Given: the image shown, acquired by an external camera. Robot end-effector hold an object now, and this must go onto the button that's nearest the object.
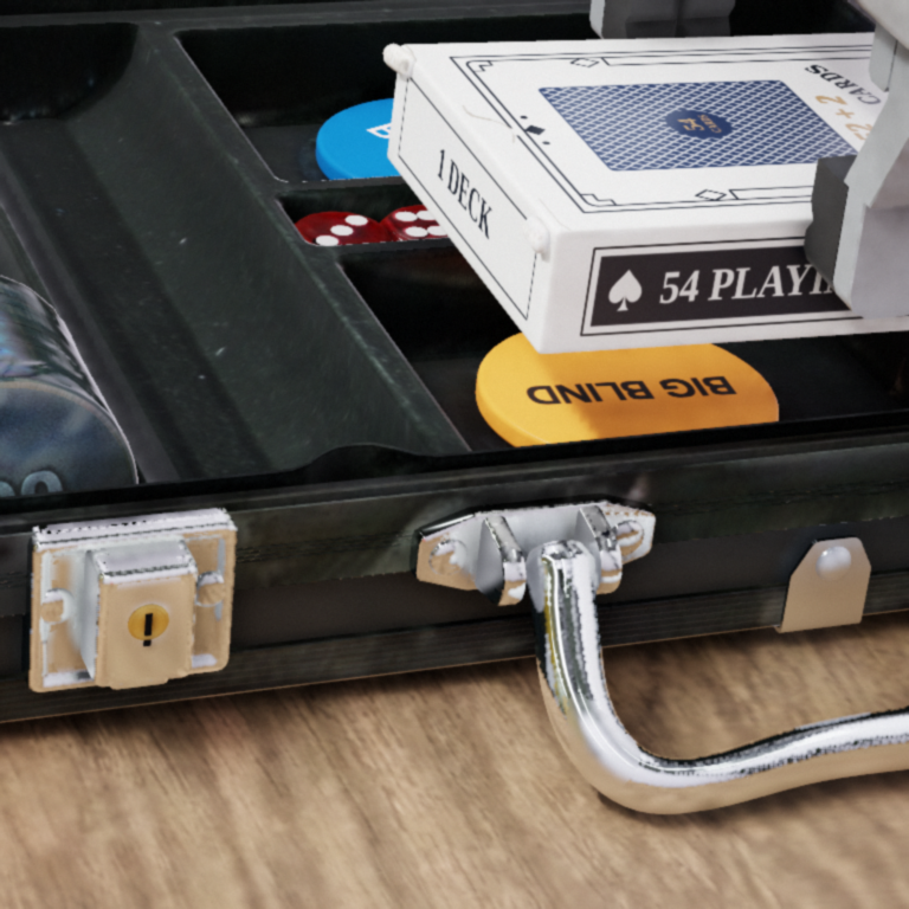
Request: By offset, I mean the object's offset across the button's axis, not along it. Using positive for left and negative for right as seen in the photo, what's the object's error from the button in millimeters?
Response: -13 mm

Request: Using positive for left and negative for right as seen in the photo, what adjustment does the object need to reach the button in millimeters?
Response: +13 mm

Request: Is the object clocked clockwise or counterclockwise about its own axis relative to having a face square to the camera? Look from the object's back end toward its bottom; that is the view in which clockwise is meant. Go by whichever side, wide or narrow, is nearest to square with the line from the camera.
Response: counterclockwise

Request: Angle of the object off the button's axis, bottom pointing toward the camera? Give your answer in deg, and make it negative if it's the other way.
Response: 0

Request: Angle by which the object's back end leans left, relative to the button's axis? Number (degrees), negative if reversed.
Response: -1

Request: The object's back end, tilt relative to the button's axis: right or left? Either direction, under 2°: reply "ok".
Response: ok

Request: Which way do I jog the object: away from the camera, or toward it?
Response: away

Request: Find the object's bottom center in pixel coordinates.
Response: (736, 237)

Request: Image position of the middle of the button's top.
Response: (628, 387)

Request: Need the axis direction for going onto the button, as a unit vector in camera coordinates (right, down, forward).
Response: [-0.10, 0.87, 0.48]

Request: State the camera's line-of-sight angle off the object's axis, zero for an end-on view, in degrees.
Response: 66°

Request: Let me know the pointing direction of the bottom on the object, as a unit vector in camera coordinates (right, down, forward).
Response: [-0.12, 0.86, 0.49]

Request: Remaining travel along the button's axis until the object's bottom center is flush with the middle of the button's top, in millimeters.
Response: 37 mm

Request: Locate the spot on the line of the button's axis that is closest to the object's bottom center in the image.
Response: (658, 179)

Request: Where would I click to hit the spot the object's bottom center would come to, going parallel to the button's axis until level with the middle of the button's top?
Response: (703, 451)

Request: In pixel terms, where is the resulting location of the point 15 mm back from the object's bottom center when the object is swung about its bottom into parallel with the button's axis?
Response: (751, 144)
